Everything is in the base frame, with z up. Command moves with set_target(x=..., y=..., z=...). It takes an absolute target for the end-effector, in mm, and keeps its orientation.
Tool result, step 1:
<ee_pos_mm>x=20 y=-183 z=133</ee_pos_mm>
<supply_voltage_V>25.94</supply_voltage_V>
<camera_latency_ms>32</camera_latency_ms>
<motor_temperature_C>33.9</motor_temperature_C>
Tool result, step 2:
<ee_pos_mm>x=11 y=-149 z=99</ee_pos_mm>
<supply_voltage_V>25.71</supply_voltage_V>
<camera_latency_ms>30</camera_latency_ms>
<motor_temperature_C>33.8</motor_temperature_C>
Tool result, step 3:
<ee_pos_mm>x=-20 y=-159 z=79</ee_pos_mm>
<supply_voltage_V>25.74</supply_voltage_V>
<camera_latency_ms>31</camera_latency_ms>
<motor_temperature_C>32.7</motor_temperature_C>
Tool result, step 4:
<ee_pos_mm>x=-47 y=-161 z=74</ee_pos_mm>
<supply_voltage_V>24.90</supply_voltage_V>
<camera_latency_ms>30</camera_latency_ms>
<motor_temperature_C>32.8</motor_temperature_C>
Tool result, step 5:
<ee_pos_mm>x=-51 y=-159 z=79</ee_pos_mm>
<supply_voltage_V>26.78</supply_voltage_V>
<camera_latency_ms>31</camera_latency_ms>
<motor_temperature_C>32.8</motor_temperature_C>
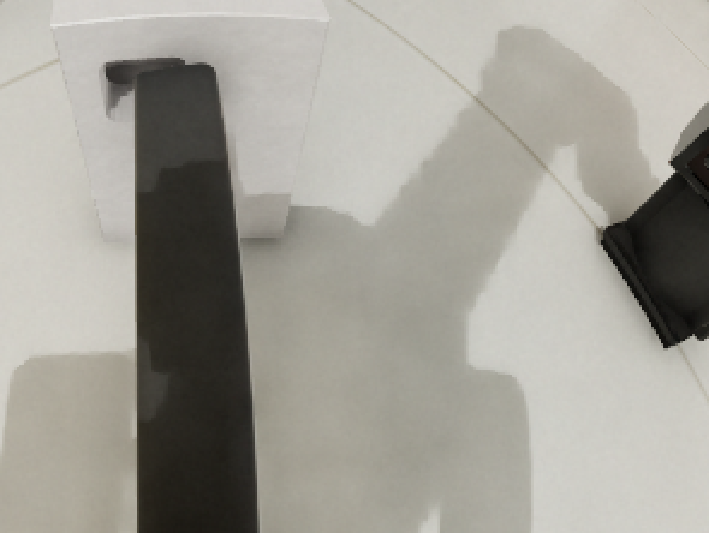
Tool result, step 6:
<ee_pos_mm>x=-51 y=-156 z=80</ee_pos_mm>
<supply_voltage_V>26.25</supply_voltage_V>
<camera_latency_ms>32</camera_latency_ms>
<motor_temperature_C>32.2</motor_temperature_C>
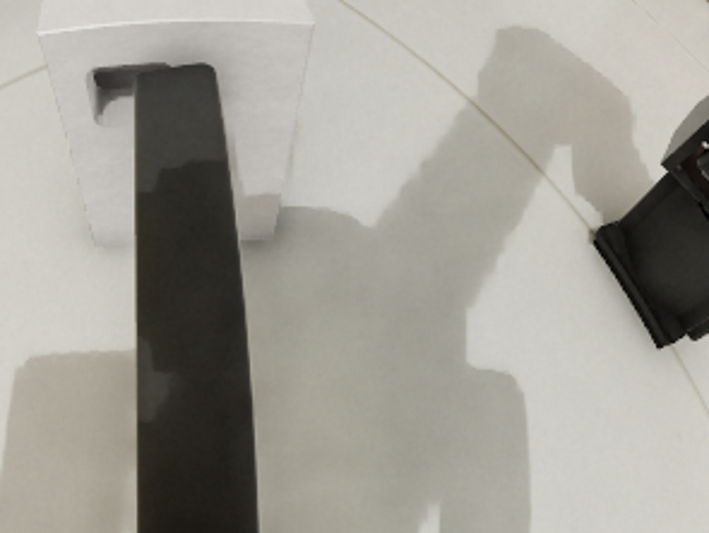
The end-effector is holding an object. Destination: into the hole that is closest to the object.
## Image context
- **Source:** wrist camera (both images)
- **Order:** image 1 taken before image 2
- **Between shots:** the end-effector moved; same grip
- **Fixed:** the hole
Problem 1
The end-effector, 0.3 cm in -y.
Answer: set_target(x=-51, y=-159, z=80)
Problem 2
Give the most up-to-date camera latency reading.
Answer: 32 ms
